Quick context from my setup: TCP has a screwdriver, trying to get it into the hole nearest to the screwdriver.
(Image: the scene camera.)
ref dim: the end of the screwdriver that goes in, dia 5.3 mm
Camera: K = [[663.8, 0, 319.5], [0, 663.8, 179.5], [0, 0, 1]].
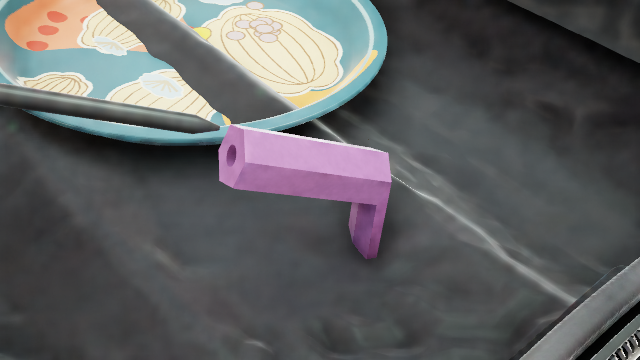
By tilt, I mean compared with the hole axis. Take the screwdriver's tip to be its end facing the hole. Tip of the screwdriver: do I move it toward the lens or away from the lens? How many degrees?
Away from the lens, 5°
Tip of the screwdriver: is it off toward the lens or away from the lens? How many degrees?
Toward the lens, 5°
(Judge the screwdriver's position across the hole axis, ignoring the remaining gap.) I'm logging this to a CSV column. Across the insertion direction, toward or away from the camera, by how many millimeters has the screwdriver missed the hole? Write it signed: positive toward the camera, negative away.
-3.2
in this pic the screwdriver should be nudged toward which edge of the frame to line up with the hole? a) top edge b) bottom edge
b
